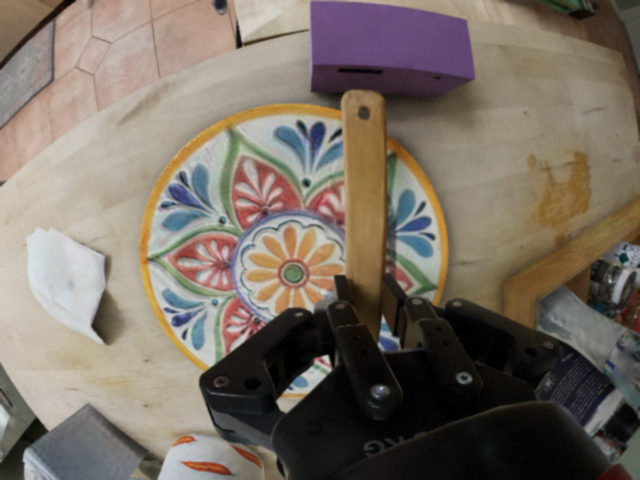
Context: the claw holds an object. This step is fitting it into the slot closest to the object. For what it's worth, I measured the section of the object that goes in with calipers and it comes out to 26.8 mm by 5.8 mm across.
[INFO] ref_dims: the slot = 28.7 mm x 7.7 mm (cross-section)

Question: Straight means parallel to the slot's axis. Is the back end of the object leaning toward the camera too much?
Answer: Yes

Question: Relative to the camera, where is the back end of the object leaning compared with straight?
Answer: Toward the camera

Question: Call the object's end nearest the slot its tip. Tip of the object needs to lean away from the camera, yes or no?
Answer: No
